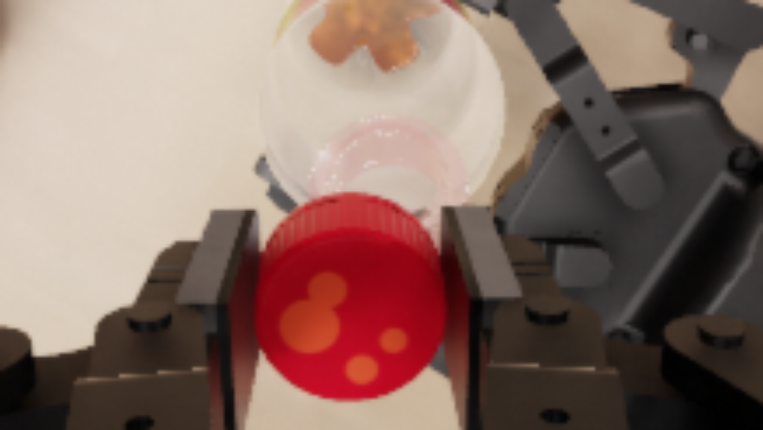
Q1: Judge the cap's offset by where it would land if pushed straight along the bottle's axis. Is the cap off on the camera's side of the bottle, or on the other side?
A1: the camera's side
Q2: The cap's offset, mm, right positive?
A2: -8.1 mm
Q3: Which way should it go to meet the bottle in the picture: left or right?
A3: Right
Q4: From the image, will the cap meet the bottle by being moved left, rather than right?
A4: No
